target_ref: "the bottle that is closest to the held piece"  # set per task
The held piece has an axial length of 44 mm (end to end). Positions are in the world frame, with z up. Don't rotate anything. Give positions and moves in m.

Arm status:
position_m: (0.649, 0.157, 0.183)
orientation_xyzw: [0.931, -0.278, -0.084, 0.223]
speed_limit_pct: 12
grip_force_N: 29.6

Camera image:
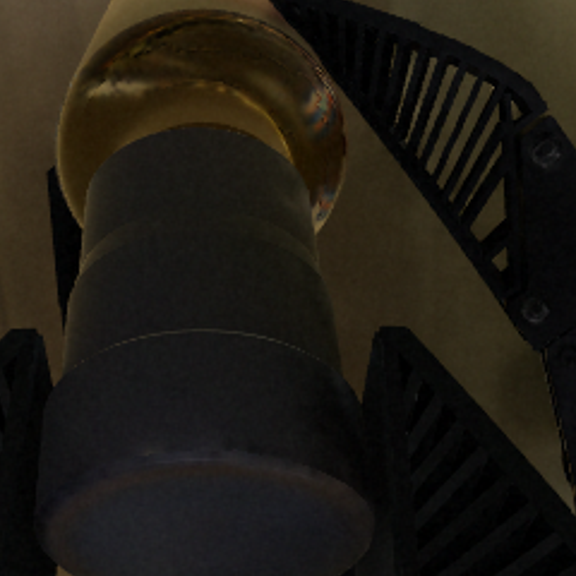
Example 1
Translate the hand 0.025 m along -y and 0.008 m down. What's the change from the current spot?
(0.000, -0.025, -0.008)
